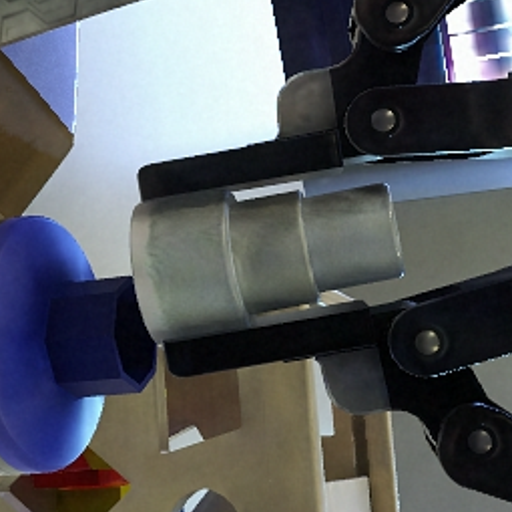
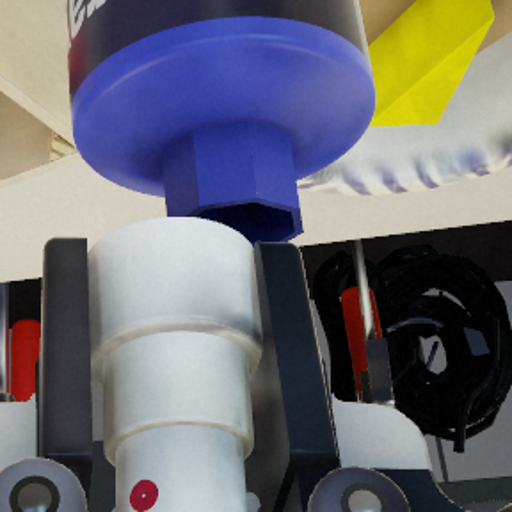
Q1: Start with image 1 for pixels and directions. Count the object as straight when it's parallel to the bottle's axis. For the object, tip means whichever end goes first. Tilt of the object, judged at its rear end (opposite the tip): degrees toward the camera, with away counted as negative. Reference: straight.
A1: -9°

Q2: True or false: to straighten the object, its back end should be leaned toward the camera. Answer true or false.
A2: true

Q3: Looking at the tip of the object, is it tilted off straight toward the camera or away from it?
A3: Toward

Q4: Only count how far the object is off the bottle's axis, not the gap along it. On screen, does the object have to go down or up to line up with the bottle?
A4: Down

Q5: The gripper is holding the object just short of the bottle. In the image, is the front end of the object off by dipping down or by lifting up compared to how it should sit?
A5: down

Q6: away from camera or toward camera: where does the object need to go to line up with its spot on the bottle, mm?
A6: away from camera, 2.3 mm

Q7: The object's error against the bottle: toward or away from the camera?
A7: Toward
